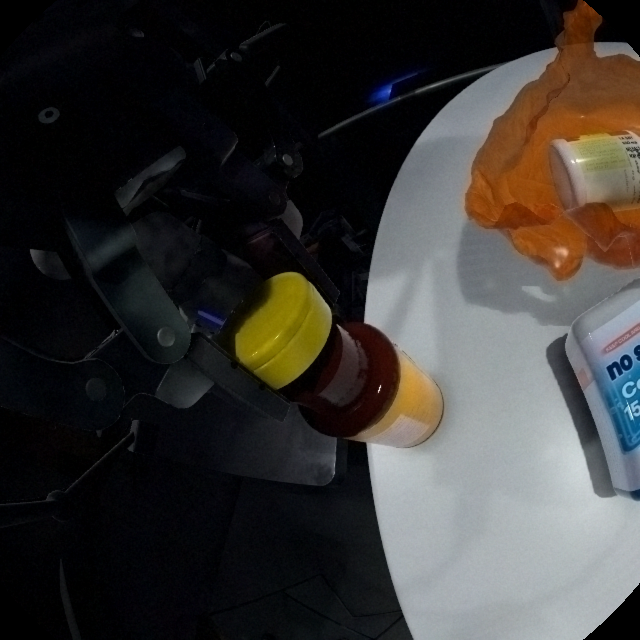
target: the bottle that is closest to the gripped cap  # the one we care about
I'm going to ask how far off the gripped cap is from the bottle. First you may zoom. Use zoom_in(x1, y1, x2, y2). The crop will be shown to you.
zoom_in(160, 260, 380, 480)
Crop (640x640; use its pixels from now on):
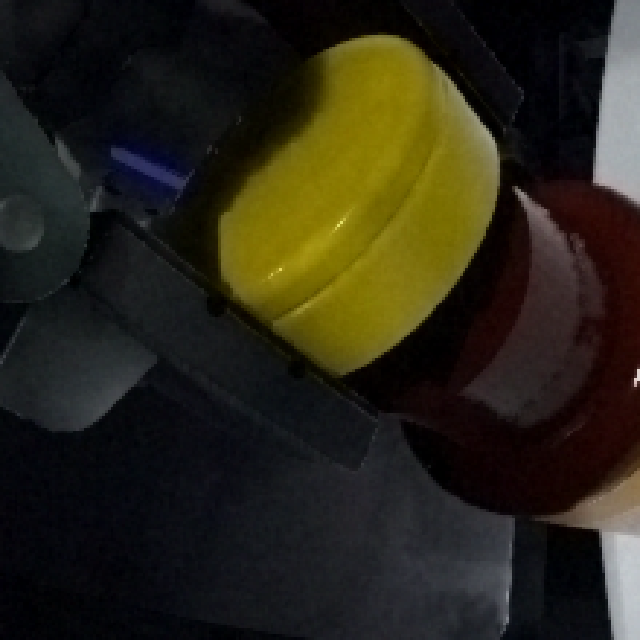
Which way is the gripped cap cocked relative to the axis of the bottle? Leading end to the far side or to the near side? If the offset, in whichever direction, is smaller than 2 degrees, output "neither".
near side
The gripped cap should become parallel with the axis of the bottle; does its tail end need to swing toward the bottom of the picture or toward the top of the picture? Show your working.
Leading end at (357, 237)
10 mm back along its center line: (302, 185)
If it were straight, that would be at (296, 203)
The difference has a component of 18.2 px toward the top of the picture
At about 8.96 px/mm, that's 18.2 / 8.96 = 2.0 mm
Its tail end leans asin(2.0 / 10) = 12° that way, so its leading end points toward the bottom of the picture
=> down
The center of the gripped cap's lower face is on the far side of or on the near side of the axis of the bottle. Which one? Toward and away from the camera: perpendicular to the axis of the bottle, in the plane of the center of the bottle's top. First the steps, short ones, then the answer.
Leading end at (357, 237), bottle at (418, 282)
Gap along the axis ≈ 8.0 mm
Pushed straight on, it lands at (401, 261)
Its miss has a component of 24.1 px to the far side
Scale that way ≈ 5.57 px/mm
Offset = 24.1 / 5.57 = 4.3 mm
=> far side
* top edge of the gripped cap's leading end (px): (458, 112)
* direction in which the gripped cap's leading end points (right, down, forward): [0.56, 0.62, 0.55]
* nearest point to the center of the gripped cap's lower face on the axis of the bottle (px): (373, 258)
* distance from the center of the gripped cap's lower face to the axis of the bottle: 4.5 mm
